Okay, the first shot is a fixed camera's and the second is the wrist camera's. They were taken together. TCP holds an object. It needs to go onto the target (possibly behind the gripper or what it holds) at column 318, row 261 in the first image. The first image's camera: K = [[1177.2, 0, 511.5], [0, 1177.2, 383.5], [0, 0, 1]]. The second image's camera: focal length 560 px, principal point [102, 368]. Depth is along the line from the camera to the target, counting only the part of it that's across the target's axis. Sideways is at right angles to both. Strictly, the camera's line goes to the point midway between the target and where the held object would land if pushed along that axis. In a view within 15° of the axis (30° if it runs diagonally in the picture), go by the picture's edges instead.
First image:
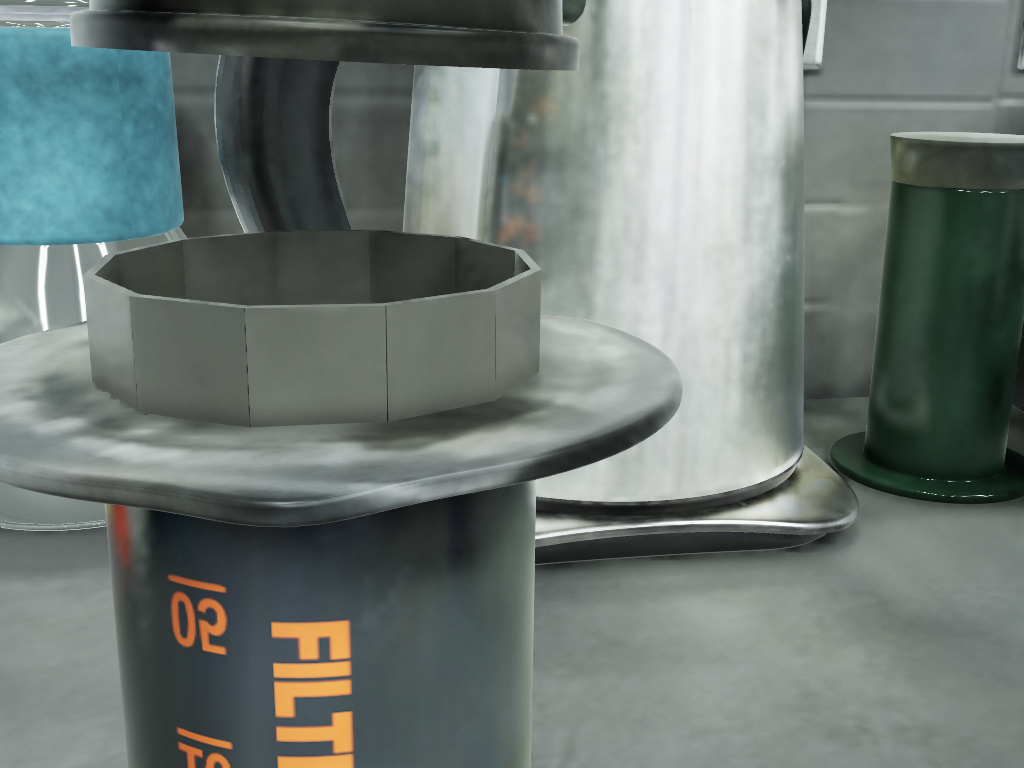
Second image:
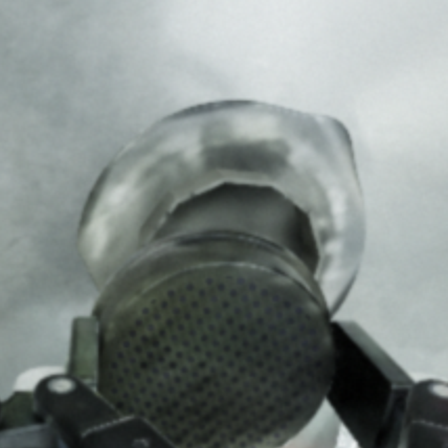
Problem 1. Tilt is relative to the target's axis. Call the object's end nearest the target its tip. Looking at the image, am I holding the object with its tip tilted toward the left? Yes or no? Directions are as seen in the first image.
Yes
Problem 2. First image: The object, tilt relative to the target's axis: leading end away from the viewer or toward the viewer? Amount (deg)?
0°
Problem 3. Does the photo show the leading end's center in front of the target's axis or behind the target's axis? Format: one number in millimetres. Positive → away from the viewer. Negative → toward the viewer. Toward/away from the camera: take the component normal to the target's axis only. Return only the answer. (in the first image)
+18
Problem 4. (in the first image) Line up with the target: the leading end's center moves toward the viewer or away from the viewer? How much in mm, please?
18 mm toward
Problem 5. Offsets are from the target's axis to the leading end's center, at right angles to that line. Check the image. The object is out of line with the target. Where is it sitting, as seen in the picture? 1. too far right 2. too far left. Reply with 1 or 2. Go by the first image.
1
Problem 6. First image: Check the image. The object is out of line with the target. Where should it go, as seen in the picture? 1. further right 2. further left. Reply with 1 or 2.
2
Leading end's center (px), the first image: [332, 61]
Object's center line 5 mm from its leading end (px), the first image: [332, 26]
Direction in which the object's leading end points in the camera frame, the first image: [-0.04, 0.96, 0.26]
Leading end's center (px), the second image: [204, 346]
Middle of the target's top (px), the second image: [230, 273]
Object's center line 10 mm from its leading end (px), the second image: [210, 362]
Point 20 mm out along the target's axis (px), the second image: [245, 296]
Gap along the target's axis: 27 mm
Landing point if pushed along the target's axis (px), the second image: [189, 309]
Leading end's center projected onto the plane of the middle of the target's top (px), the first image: [337, 241]
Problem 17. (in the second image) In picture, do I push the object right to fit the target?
Yes
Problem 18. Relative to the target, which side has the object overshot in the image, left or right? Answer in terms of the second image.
Left
